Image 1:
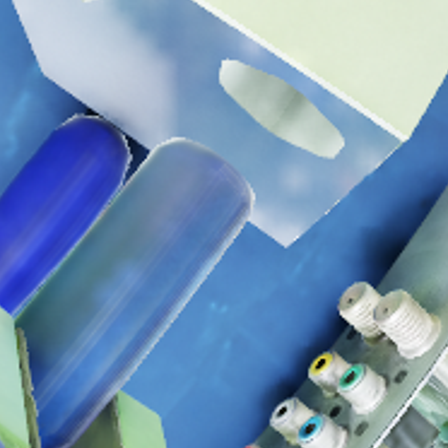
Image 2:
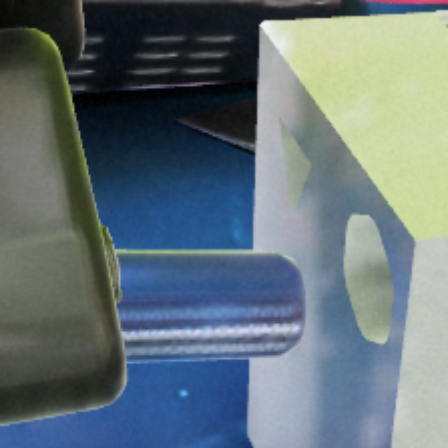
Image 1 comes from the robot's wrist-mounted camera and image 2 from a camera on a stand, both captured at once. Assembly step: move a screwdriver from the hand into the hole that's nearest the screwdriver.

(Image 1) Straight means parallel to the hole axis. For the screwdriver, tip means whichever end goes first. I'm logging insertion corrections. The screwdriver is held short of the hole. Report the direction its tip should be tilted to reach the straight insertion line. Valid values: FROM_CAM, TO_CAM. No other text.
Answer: TO_CAM
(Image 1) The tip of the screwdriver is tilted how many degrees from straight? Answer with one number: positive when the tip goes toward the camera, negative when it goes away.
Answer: -8°
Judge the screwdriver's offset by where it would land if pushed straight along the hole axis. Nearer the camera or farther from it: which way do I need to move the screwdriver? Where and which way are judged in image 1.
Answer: Nearer the camera.
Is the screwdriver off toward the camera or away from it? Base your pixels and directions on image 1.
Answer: away
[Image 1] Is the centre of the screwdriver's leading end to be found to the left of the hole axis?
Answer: Yes
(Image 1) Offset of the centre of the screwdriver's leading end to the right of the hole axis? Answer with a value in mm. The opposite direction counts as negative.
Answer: -2.5
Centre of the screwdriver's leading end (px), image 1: [214, 167]
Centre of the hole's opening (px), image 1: [279, 110]
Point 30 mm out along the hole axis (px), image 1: [137, 303]
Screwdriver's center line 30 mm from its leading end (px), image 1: [70, 351]
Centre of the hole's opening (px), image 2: [367, 279]
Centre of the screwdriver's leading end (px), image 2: [293, 303]
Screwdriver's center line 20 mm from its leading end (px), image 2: [157, 305]
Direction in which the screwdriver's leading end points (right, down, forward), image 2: [0.87, -0.07, 0.48]
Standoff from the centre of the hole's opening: 9.9 mm
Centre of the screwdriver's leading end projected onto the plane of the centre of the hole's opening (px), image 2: [358, 294]
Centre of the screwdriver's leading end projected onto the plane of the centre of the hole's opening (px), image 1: [257, 108]
